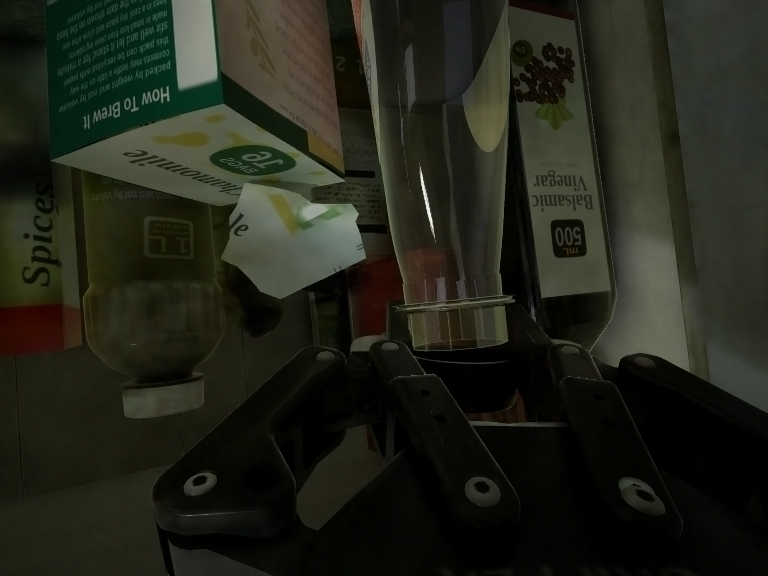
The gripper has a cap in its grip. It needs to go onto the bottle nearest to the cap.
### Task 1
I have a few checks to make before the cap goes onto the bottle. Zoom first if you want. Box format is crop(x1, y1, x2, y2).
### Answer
crop(370, 290, 550, 470)
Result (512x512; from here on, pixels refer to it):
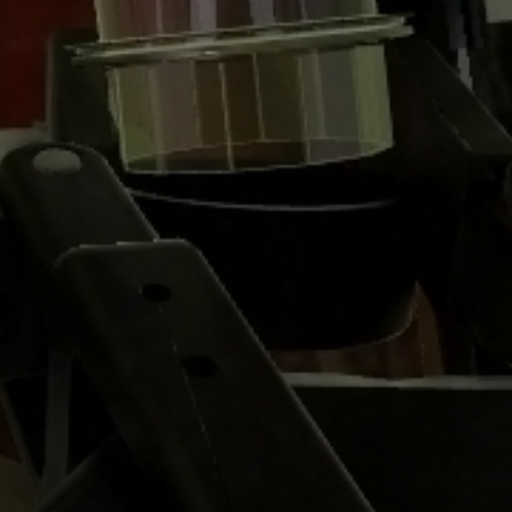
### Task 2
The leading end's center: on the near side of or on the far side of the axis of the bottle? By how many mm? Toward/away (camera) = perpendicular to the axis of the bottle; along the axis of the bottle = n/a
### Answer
Can't tell exactly from this view: somewhere between 7.0 mm to the near side and 8.0 mm to the far side. A closer look or another angle would help.
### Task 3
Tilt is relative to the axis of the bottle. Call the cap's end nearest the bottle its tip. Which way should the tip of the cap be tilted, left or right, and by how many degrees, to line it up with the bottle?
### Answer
Left, 7 degrees
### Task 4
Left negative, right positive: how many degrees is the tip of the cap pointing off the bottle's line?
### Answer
7°
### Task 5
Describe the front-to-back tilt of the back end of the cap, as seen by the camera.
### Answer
Leaning away from the camera
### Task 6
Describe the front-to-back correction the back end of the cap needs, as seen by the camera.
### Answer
Leaning toward the camera
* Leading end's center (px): x=252, y=178
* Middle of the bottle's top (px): x=248, y=154
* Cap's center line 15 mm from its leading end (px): x=248, y=298
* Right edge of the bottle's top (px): x=390, y=144
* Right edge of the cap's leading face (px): x=420, y=187
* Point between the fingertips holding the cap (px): x=228, y=91
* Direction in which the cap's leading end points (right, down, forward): [0.03, -1.00, -0.01]
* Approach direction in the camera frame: [-0.09, -0.99, 0.04]
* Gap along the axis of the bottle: 3.0 mm
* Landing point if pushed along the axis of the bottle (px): x=249, y=155
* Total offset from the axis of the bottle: 0.5 mm
